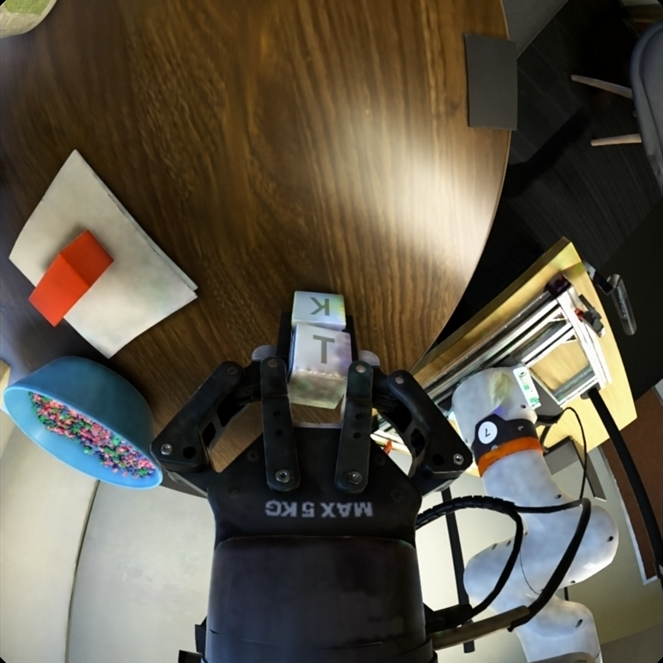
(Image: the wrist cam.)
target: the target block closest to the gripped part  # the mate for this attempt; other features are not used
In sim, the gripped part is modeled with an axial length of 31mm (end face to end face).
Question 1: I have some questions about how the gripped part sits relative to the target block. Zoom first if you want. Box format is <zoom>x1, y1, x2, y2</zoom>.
<zoom>260, 290, 380, 410</zoom>
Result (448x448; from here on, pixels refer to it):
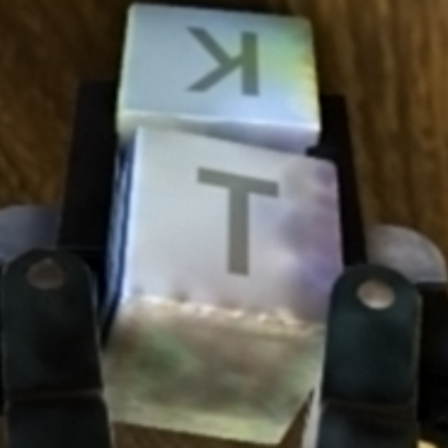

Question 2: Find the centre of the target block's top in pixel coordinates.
[210, 194]

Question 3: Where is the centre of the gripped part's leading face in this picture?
[210, 206]

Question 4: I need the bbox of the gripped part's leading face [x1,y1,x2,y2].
[94, 117, 337, 283]

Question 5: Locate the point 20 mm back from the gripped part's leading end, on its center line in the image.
[208, 314]

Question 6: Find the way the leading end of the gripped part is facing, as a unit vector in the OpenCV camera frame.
[-0.01, -0.72, 0.70]

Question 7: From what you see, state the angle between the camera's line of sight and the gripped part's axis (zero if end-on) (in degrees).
48.2°

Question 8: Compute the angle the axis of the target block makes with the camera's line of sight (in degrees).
43.6°

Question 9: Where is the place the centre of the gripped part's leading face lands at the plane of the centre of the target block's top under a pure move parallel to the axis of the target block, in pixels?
[211, 193]

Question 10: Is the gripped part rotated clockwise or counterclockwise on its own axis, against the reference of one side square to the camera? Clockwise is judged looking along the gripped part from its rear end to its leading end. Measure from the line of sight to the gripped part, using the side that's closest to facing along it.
clockwise

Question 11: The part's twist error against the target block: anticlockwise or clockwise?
The twist error is clockwise.

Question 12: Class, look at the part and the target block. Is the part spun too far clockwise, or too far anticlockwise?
clockwise

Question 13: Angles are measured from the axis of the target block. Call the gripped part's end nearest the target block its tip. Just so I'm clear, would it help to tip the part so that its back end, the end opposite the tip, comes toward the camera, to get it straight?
Yes

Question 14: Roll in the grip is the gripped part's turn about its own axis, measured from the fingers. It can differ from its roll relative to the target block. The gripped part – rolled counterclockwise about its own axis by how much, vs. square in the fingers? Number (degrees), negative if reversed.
-11.1
